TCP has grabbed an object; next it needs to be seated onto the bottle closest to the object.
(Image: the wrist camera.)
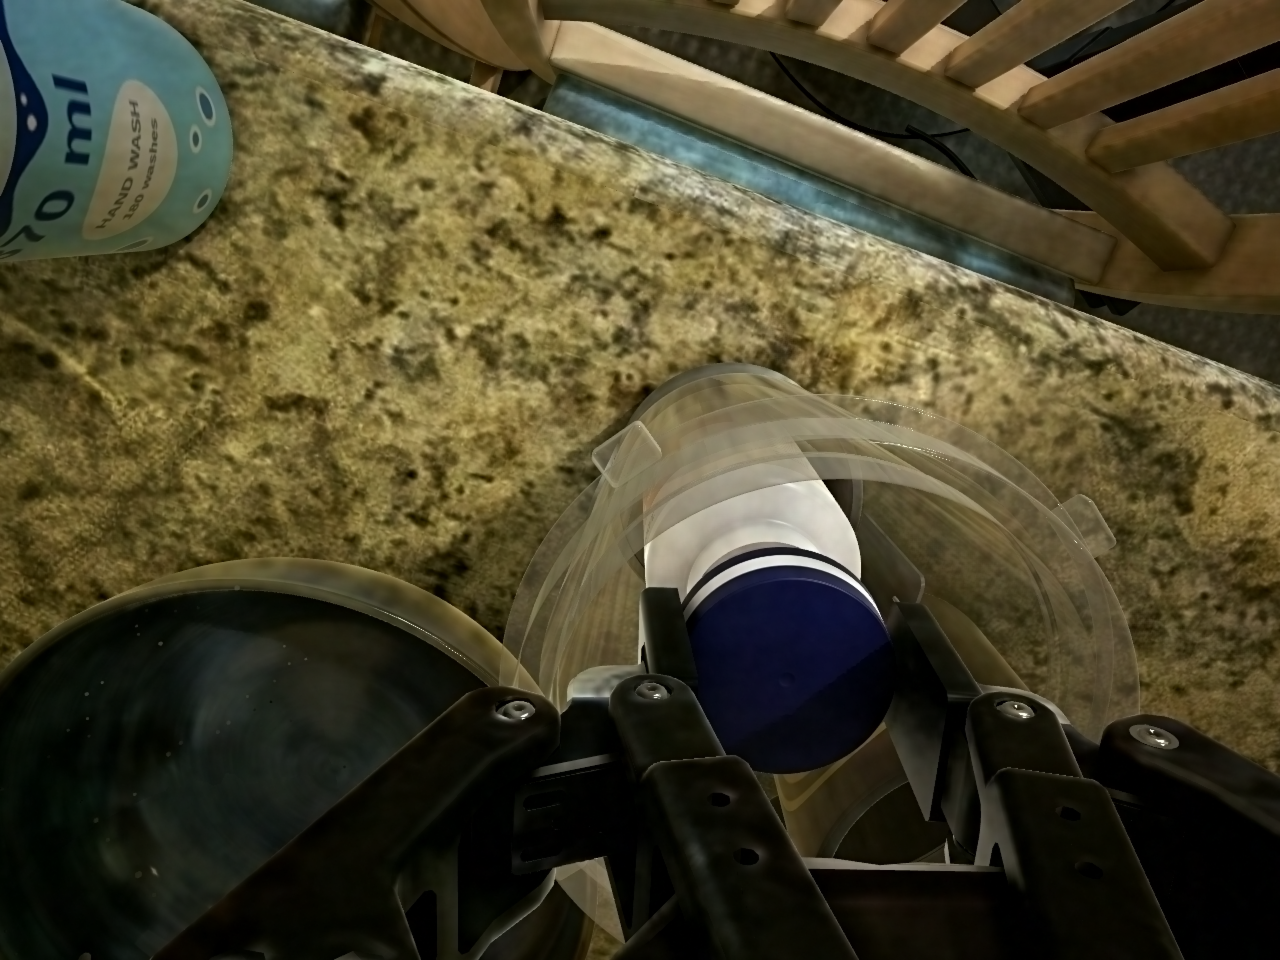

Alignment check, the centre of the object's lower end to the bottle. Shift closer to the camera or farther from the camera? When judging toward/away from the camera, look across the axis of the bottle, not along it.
farther
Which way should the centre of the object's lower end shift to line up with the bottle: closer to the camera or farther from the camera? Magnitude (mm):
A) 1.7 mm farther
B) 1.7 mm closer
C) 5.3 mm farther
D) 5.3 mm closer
A
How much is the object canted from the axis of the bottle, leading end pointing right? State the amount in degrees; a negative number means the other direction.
1
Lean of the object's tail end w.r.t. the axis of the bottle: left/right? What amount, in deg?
1° left
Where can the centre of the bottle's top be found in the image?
[765, 612]
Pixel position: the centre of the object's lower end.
[776, 644]
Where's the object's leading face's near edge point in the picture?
[745, 551]
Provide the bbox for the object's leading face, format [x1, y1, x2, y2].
[670, 545, 882, 737]
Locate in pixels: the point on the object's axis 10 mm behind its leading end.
[783, 670]
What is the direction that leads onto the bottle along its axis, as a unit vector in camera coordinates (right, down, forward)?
[-0.01, -0.28, 0.96]
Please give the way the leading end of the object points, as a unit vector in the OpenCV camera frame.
[0.00, -0.29, 0.96]
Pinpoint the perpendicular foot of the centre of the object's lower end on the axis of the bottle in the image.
[778, 652]
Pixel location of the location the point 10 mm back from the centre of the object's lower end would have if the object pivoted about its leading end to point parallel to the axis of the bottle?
[784, 670]
